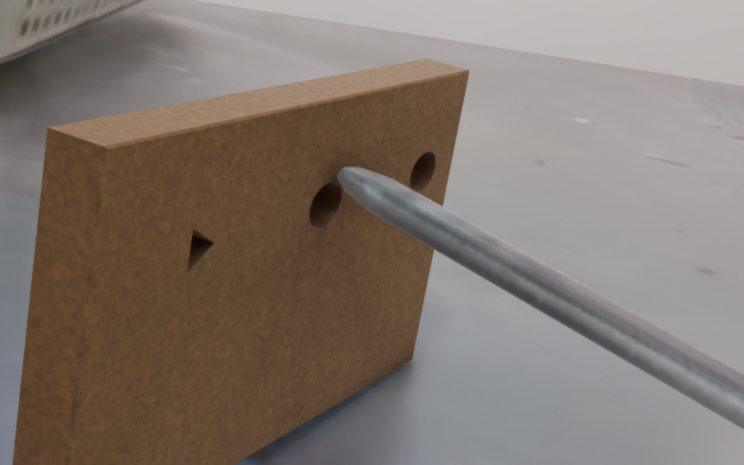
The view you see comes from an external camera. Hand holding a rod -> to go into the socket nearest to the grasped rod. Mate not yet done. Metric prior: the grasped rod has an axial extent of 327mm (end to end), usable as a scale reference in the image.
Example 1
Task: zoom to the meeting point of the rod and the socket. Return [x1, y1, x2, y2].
[300, 100, 520, 320]
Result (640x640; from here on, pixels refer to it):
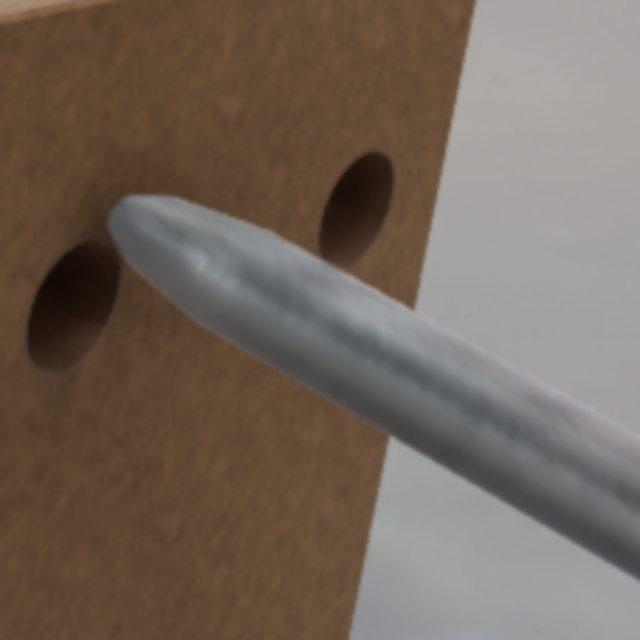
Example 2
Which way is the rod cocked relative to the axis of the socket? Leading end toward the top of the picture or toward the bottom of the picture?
up
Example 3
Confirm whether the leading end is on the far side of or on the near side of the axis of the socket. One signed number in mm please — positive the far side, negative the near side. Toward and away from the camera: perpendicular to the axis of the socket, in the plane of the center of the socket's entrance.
0.0
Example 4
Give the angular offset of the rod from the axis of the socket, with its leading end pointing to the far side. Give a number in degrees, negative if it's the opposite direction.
1
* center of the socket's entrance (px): (73, 306)
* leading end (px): (123, 213)
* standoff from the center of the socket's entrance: 2.1 mm
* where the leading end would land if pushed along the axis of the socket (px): (106, 208)
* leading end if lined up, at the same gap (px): (91, 312)
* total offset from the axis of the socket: 10.4 mm
